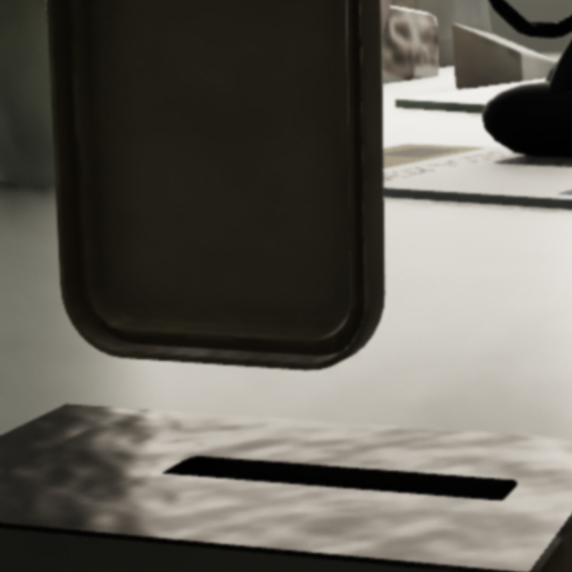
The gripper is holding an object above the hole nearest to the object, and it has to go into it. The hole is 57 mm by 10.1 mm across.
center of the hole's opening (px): (338, 476)
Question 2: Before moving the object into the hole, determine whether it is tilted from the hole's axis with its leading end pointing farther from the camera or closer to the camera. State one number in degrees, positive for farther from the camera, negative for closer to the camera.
-3
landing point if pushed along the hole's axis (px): (230, 459)
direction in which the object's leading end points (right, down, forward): [0.00, 0.98, 0.17]
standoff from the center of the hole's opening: 0.0166 m
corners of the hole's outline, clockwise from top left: (160, 473), (190, 455), (521, 480), (503, 501)
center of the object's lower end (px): (224, 361)
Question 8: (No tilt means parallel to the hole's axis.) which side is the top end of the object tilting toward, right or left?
right
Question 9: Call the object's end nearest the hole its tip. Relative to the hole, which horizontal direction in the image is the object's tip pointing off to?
Left
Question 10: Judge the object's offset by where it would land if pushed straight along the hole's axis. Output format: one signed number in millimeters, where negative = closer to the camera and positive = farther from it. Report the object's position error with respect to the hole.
12.6
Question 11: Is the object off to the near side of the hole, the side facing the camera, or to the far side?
far
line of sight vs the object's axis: 79°
